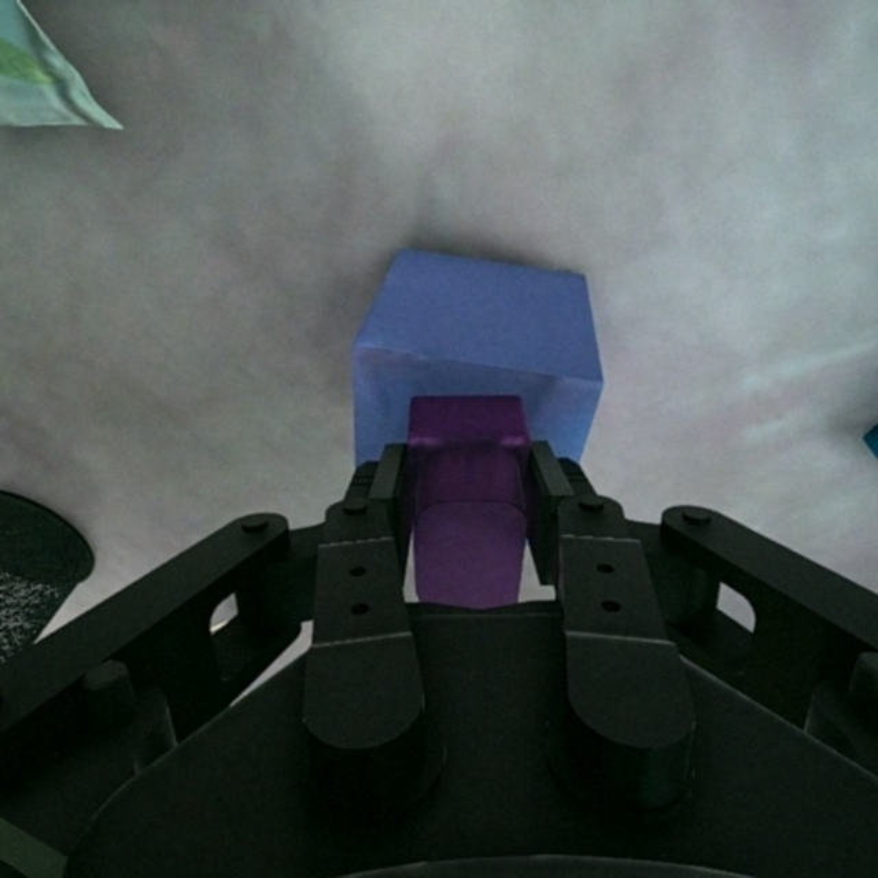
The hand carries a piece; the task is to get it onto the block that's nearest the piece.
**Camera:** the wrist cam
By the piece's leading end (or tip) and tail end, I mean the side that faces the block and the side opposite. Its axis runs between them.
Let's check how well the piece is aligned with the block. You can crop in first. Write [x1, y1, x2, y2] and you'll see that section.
[230, 180, 670, 620]
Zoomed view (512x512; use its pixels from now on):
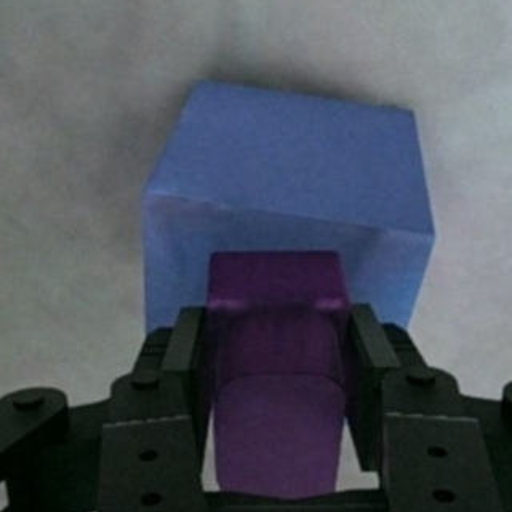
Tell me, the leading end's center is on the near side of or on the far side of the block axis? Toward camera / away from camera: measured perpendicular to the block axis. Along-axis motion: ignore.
far side
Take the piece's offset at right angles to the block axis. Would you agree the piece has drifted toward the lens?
No
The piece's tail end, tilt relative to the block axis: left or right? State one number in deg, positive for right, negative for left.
7.2
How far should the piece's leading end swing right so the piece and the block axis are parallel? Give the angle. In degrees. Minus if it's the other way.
7.2
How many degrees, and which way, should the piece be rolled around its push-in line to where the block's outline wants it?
4.9° clockwise.
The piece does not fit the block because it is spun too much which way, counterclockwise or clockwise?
counterclockwise
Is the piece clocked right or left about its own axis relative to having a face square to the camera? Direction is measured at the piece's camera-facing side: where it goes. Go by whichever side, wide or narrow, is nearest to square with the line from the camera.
right
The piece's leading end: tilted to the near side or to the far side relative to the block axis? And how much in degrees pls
far side, 1.5 deg
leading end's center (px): x=272, y=352
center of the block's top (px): x=272, y=326
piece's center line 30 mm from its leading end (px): x=277, y=445
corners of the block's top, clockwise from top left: x=139, y=191, x=440, y=230, x=377, y=433, x=145, y=398
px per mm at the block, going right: 3.9
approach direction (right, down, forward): [0.13, -0.62, 0.77]
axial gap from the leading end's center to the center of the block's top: 5.5 mm
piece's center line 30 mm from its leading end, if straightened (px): x=259, y=445
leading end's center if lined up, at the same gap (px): x=270, y=340
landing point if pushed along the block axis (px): x=274, y=338
